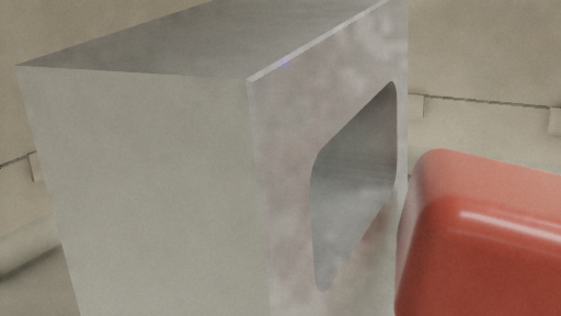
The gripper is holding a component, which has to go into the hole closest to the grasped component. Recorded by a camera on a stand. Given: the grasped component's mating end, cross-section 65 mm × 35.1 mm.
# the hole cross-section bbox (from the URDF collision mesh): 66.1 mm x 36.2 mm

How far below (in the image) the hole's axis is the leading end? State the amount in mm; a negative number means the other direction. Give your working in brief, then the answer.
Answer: Leading end at (404, 225), hole at (361, 175)
Gap along the axis ≈ 12.1 mm
Pushed straight in, it lands at (360, 218)
Its miss has a component of 42.1 px down in the image
Scale that way ≈ 3.77 px/mm
Offset = 42.1 / 3.77 = 11.2 mm
=> +11.2

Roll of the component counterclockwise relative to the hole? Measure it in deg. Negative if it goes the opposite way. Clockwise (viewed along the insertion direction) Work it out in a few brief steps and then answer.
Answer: Across its leading end, its midline runs from (392, 274) to (418, 174)
Matched to the hole, that would run from (392, 268) to (418, 178)
So it's rolled about 13° clockwise
=> -13

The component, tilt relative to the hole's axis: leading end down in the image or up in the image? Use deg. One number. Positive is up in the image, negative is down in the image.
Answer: +6

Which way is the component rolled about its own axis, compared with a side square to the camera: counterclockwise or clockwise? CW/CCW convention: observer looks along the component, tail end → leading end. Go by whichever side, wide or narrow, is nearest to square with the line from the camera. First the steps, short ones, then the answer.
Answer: Across its leading end, its midline runs from (392, 274) to (418, 174)
Square to the camera, that would run from (392, 278) to (417, 172)
So it's rolled about 18° counterclockwise
=> Counterclockwise

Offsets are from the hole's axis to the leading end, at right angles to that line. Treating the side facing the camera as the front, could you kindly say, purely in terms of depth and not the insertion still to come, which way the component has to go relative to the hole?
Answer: Toward the front

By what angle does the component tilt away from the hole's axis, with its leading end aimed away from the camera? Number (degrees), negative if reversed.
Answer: -17

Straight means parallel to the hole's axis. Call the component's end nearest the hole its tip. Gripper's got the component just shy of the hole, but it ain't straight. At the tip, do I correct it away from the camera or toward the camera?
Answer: Away

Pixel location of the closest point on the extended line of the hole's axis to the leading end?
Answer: (407, 181)
